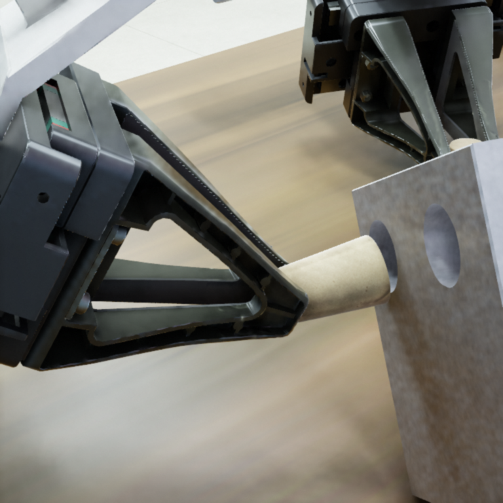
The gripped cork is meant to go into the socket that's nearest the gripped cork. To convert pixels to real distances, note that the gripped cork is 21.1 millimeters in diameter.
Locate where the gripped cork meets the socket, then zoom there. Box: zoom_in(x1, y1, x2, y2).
zoom_in(290, 180, 440, 330)
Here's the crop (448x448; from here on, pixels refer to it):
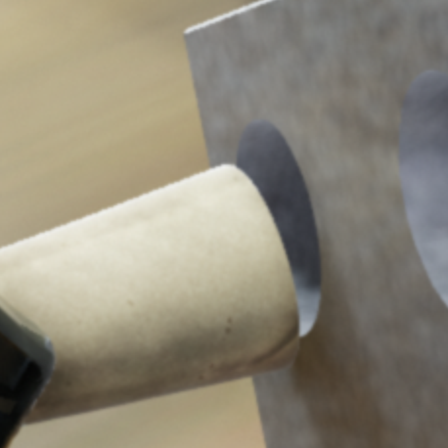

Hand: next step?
Tilt the gripped cork's rear end 5 deg toward the top of the picture, pivoting on its leading end. Move the gripped cork 3.3 mm toward the top of the picture and 1.9 mm further from the camera. Then guide it straight in.

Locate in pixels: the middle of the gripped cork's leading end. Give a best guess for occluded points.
[256, 265]

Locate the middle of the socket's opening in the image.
[277, 227]

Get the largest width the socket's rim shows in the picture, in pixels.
221 px

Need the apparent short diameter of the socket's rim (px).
75 px

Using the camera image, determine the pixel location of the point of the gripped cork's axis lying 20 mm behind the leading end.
[68, 321]

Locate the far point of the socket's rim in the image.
[241, 235]

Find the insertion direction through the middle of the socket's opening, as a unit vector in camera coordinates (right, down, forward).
[0.96, -0.18, 0.23]

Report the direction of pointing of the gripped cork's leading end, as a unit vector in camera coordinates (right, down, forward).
[0.94, -0.27, 0.20]

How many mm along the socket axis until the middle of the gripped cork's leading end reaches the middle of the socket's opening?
3.5 mm

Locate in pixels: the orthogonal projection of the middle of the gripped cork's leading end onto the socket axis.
[243, 234]

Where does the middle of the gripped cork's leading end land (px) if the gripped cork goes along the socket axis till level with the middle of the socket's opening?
[290, 259]

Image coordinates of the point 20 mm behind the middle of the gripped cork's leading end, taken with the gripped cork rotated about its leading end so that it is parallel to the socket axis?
[65, 304]
